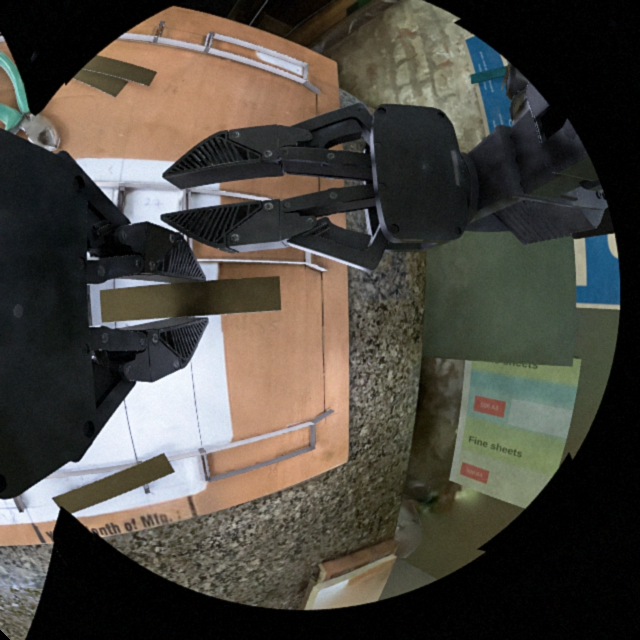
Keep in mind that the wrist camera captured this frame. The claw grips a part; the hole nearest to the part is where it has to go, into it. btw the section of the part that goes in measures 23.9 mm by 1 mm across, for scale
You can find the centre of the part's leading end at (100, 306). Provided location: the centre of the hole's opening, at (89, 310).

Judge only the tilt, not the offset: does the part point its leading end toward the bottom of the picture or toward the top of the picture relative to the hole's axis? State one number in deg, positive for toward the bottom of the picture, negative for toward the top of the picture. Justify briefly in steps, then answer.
Leading end at (100, 306)
50 mm back along its center line: (162, 301)
If it were straight, that would be at (162, 301)
The difference has a component of 0.0 px toward the bottom of the picture
At about 1.45 px/mm, that's 0.0 / 1.45 = 0.0 mm
Its tail end leans asin(0.0 / 50) = 0° that way
So: 0

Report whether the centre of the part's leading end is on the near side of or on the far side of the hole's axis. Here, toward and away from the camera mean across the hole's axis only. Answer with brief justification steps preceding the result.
Leading end at (100, 306), hole at (89, 310)
Gap along the axis ≈ 13.7 mm
Pushed straight in, it lands at (85, 308)
Its miss has a component of 3.7 px to the near side
Scale that way ≈ 0.61 px/mm
Offset = 3.7 / 0.61 = 6.1 mm
So: Near side

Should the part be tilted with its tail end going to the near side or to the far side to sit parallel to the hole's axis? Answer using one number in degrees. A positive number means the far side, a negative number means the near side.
1

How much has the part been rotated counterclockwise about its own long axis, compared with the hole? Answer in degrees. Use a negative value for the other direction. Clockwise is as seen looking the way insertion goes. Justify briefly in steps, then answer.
Across its leading end, its midline runs from (99, 290) to (102, 323)
Matched to the hole, that would run from (99, 290) to (102, 323)
So it's rolled about 0°
So: 0
